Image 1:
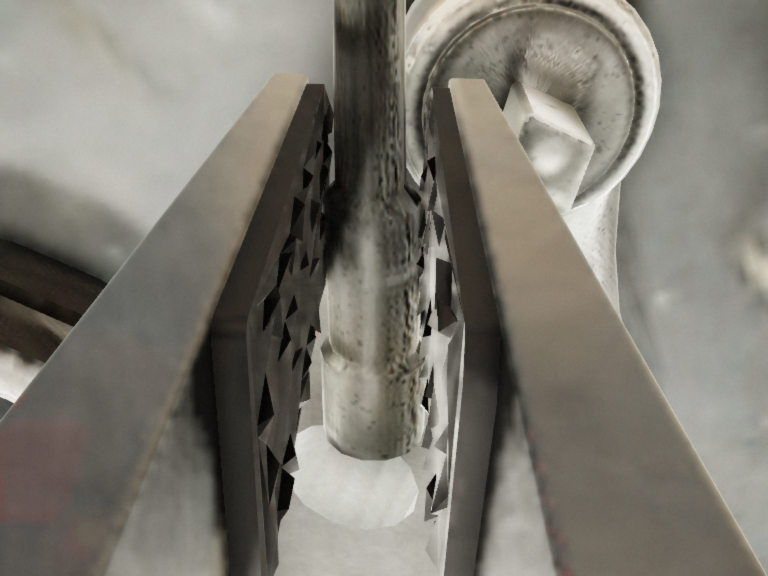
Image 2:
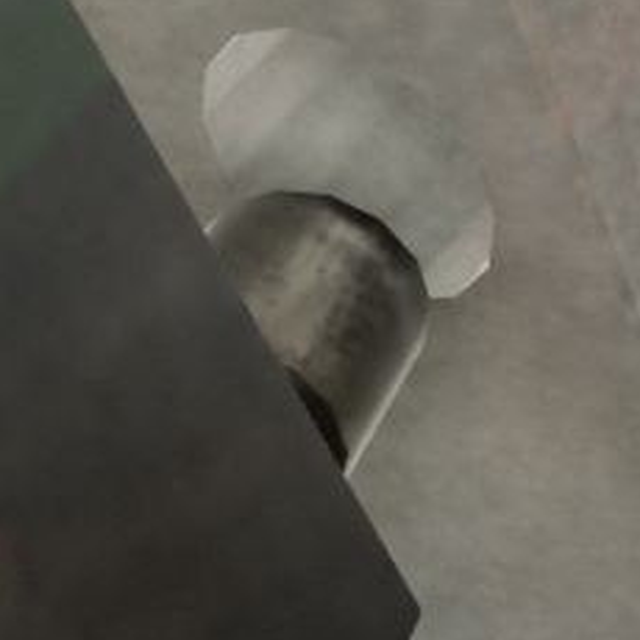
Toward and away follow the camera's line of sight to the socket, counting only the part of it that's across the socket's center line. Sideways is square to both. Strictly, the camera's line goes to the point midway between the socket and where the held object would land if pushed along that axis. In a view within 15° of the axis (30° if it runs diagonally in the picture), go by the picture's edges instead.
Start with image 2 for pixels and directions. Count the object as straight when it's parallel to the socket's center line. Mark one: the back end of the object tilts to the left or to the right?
right
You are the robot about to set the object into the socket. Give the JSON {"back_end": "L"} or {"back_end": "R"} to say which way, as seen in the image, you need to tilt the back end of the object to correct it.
{"back_end": "L"}
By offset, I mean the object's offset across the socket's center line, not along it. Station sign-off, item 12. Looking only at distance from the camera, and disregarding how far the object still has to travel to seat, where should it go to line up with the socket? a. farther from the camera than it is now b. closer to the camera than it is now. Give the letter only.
b
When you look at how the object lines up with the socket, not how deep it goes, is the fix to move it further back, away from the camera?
No
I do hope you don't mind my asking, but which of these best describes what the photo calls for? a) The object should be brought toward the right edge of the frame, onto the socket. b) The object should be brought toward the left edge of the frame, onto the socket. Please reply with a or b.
b
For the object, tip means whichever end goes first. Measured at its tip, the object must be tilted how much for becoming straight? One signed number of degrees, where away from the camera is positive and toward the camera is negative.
-18°
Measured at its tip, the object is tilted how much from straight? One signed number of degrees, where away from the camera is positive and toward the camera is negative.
+18°
